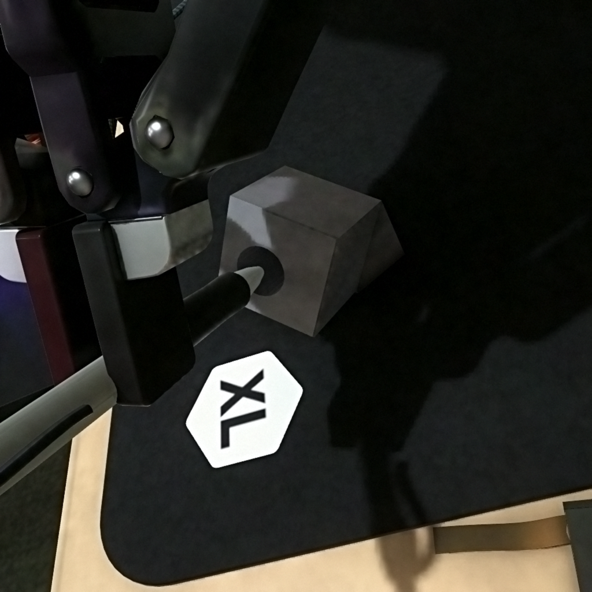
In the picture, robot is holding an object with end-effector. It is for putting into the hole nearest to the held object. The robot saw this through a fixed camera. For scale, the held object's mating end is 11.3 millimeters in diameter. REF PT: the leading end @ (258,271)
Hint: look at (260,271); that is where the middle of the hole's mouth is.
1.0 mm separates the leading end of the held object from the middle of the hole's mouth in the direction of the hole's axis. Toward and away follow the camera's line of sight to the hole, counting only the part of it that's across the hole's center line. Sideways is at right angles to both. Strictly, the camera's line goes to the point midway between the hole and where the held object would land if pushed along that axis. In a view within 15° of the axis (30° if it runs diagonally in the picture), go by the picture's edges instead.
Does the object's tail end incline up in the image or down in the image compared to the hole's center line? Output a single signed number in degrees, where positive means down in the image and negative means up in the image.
-1
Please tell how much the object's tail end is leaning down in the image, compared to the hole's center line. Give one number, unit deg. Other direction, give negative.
-1
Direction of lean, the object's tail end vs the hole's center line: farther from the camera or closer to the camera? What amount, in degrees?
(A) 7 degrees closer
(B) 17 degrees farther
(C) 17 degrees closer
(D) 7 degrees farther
A
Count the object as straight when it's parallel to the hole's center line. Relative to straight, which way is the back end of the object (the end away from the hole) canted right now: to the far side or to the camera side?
Camera side
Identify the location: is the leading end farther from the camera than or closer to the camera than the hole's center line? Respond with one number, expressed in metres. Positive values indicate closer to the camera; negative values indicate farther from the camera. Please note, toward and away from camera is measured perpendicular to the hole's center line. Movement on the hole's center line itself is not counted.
0.0002
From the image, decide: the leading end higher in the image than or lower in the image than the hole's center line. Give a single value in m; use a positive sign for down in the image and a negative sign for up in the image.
-0.0002
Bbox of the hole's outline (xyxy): [236, 245, 284, 296]
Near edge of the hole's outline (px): (277,257)
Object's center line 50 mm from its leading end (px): (172,334)
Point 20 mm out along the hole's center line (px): (226,298)
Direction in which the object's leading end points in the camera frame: [0.37, -0.33, 0.87]
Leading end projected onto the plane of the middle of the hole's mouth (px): (260,270)
